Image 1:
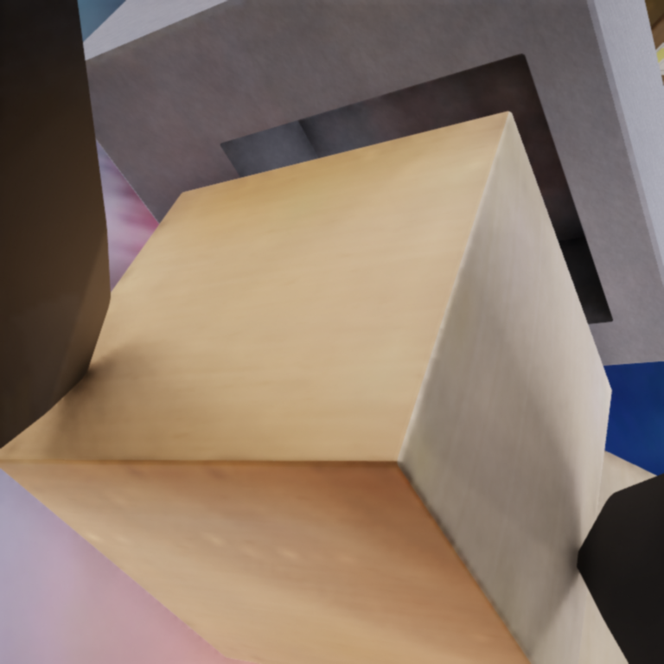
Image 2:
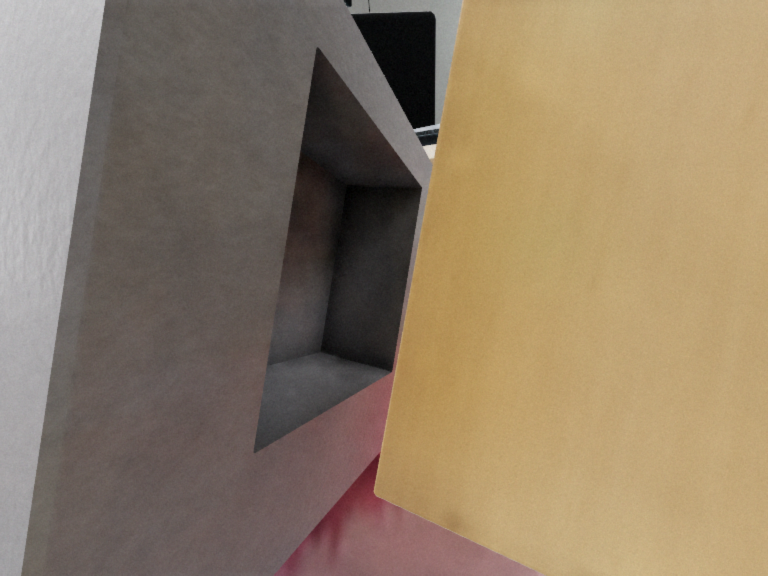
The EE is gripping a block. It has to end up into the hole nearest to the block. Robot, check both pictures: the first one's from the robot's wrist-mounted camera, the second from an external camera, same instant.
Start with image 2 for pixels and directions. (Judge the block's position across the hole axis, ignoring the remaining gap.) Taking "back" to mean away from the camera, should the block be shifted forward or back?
back

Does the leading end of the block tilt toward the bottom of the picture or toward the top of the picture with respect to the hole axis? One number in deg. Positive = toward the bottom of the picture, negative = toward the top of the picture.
-1

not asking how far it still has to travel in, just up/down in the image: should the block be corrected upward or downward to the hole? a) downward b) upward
a

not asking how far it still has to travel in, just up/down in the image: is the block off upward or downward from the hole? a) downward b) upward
b

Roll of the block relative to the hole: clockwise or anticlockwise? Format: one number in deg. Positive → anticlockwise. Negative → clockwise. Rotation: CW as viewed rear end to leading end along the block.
0

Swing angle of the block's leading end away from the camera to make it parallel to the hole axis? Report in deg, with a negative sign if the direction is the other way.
0
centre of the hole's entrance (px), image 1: (418, 233)
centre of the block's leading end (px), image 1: (398, 291)
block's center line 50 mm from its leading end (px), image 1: (300, 547)
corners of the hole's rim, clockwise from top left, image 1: (219, 143), (524, 52), (613, 321), (350, 348)
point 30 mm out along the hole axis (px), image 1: (377, 345)
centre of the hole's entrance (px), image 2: (369, 271)
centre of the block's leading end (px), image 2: (456, 268)
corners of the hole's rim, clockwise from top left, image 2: (316, 45), (422, 187), (392, 372), (252, 454)
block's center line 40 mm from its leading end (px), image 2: (719, 307)
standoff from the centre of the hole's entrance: 20.8 mm
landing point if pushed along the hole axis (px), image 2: (364, 256)
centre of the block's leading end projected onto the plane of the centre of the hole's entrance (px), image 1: (425, 216)
